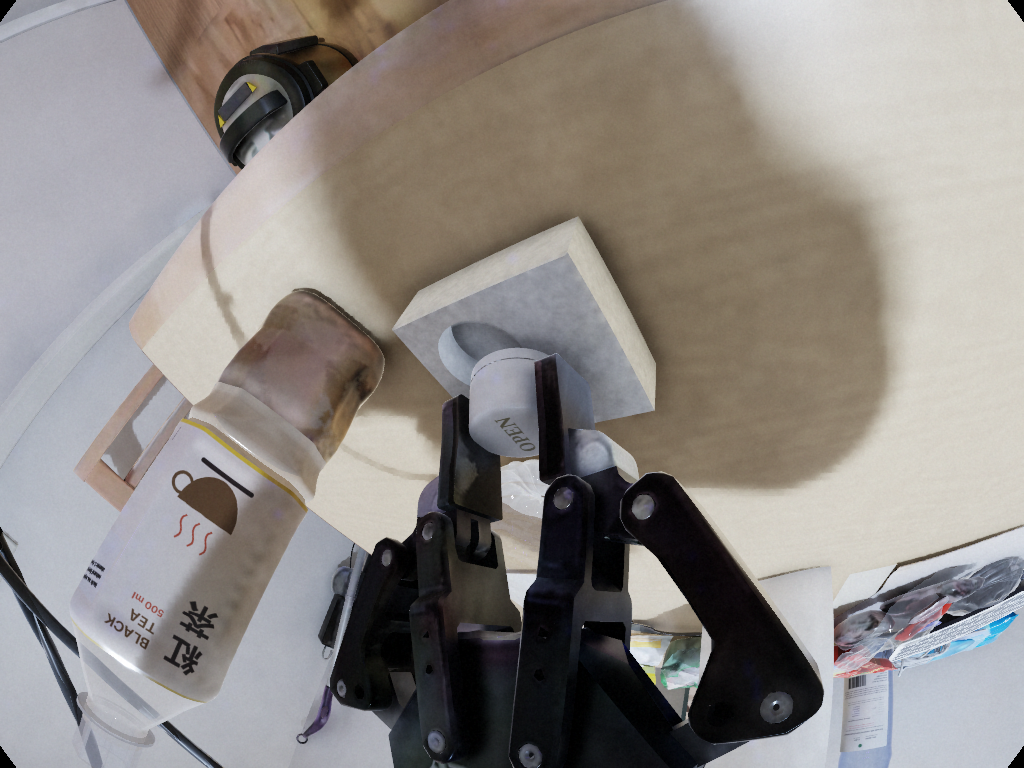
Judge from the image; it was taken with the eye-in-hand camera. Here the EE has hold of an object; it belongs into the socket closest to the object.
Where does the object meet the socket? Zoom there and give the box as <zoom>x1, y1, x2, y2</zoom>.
<zoom>400, 290, 660, 550</zoom>
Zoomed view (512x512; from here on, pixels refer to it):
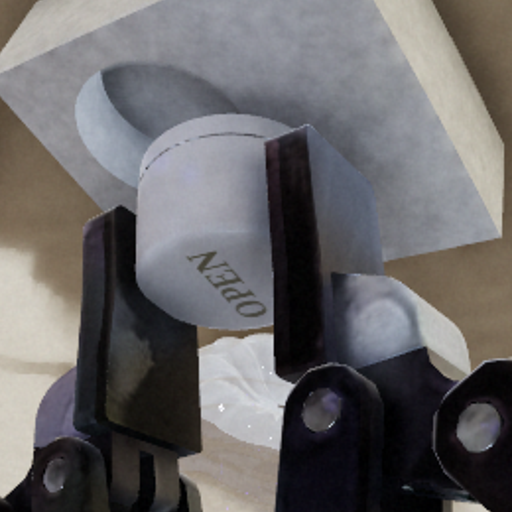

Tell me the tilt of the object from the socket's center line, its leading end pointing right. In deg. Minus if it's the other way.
-13.7
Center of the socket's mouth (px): [161, 134]
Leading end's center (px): [232, 177]
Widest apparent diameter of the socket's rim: 184 px
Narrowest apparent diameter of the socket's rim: 128 px
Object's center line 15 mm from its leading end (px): [231, 252]
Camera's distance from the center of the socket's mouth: 14.6 cm
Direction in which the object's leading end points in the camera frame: [0.03, -0.79, 0.62]
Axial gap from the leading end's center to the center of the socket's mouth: 4.0 mm
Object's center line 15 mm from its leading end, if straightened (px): [209, 245]
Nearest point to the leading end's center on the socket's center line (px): [154, 150]
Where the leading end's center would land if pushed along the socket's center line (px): [238, 160]
